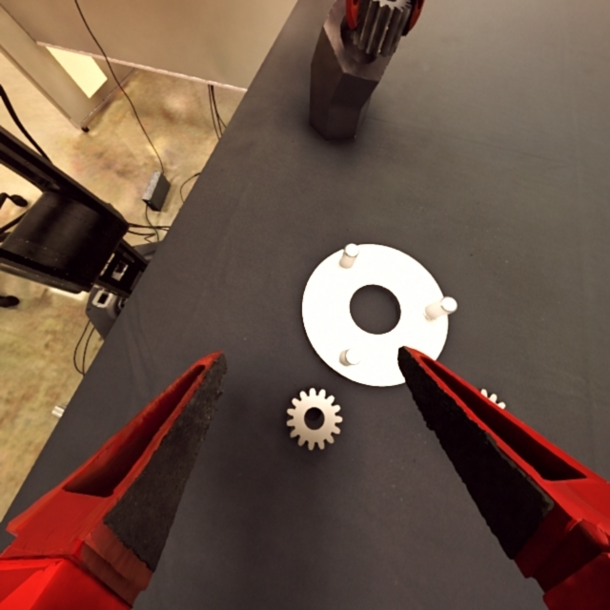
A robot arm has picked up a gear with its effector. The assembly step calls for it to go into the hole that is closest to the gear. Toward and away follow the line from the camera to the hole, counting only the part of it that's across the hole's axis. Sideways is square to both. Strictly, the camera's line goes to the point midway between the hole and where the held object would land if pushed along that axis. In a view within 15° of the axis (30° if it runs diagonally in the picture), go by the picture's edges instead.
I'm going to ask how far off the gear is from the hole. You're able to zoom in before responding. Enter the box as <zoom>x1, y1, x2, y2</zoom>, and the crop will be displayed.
<zoom>300, 0, 460, 160</zoom>
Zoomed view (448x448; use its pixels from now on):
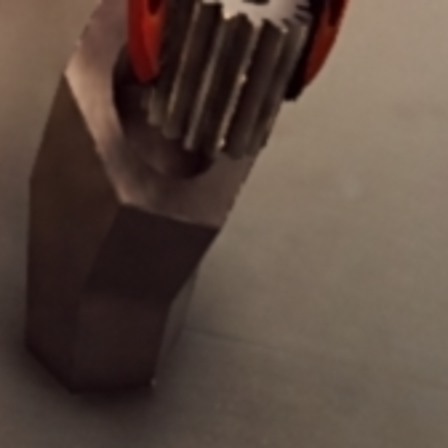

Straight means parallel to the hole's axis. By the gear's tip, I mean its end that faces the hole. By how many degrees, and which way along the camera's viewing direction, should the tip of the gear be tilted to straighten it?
19.0° away from the camera

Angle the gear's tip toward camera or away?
away

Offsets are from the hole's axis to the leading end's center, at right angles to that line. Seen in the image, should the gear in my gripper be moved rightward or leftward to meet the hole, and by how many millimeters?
Leftward, 12 mm

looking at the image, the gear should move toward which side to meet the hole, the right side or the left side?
the left side

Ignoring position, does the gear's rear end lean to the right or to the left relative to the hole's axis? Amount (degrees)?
Left, 16.4°

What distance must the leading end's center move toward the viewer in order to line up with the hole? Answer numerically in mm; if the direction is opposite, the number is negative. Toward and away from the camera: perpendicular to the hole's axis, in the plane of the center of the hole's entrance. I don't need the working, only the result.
-12
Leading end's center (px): (203, 123)
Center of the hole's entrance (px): (170, 105)
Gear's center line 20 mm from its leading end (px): (234, 21)
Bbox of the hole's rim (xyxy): [112, 30, 225, 178]
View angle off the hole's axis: 53.5°
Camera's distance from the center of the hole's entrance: 32.6 cm
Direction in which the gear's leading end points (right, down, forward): [-0.15, 0.33, 0.93]
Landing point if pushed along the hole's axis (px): (183, 161)
